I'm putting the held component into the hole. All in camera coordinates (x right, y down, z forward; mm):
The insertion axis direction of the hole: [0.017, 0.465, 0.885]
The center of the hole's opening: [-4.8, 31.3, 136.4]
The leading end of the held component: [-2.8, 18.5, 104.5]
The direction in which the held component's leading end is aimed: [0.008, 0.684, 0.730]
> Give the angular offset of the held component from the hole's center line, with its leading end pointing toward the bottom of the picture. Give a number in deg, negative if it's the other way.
15

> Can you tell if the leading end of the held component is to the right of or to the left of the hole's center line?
Right

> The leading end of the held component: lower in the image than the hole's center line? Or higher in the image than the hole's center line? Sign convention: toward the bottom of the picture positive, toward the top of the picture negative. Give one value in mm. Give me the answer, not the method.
3.5
